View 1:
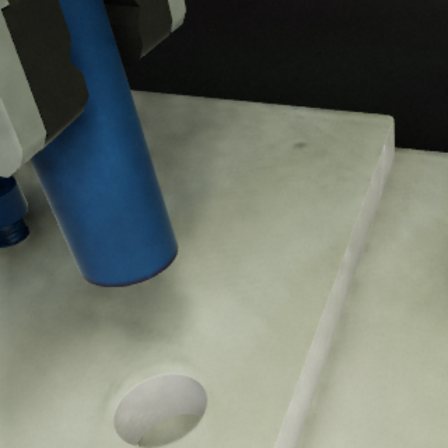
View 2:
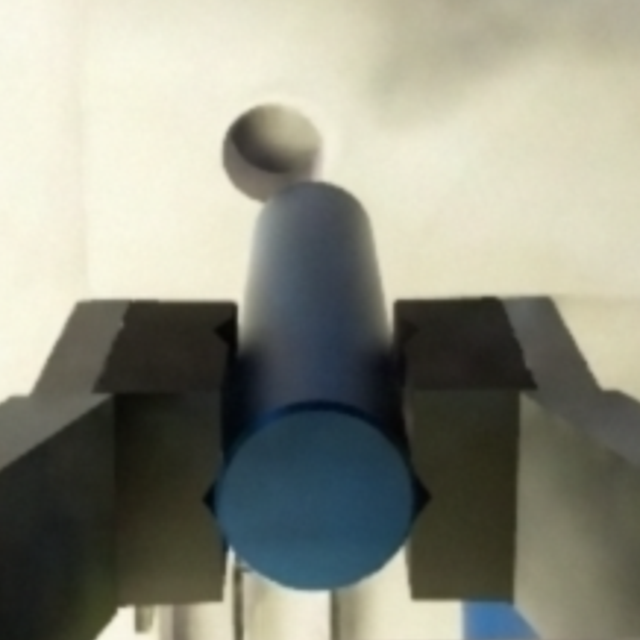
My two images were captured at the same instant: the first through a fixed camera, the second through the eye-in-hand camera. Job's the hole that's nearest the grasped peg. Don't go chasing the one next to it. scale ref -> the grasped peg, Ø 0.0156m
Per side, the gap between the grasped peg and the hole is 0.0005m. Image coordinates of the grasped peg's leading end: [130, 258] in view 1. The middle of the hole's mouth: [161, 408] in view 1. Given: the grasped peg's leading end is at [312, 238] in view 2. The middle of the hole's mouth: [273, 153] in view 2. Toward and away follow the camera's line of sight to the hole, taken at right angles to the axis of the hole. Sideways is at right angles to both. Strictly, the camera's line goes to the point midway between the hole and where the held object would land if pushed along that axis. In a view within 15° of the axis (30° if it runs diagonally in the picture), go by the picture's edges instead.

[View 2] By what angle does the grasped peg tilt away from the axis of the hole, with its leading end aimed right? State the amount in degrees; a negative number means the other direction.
-1
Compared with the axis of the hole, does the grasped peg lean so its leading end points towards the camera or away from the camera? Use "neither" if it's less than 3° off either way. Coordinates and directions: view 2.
neither
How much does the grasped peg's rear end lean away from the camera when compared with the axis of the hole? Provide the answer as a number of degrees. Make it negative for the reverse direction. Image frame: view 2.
-1
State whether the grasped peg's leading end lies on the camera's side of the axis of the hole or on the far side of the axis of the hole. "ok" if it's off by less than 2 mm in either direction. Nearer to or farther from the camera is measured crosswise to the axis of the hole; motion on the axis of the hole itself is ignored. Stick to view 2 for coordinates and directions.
ok
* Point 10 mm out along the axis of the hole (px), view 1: [147, 375]
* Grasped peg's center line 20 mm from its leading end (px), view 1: [92, 156]
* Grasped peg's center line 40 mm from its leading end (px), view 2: [315, 428]
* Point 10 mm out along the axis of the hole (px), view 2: [270, 176]
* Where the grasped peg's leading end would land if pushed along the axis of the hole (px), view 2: [314, 152]
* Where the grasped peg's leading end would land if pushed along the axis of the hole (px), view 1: [174, 380]
